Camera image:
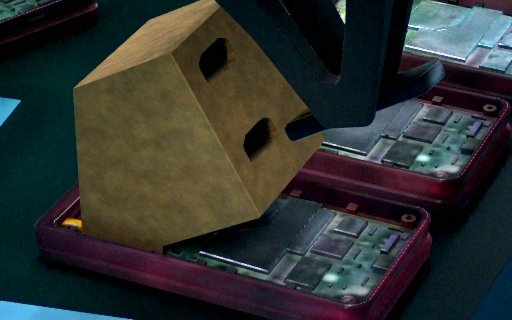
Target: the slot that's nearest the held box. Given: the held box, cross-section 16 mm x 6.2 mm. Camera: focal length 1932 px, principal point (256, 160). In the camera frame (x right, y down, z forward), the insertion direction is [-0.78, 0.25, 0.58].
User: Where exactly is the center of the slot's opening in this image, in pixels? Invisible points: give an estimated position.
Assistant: (260, 139)
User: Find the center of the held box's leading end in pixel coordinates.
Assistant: (296, 126)
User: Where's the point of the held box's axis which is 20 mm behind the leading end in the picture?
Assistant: (355, 104)
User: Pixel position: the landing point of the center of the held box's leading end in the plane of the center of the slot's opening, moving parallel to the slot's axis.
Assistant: (259, 138)
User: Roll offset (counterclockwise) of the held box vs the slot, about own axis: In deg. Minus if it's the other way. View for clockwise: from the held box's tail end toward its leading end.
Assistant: -7
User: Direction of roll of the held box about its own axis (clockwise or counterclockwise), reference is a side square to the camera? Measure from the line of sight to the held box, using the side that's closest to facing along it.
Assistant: Counterclockwise
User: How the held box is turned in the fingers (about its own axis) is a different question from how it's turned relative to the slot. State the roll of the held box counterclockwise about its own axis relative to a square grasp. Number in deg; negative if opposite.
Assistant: -7
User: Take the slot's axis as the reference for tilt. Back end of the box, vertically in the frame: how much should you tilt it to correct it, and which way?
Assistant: 2°, down
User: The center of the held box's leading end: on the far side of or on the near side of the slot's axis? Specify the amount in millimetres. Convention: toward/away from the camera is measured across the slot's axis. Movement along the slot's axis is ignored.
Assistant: Near side, 0.2 mm
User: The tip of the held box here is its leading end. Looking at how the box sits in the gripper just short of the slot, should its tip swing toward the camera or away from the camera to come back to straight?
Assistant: Its tip should swing 3° away from the camera.
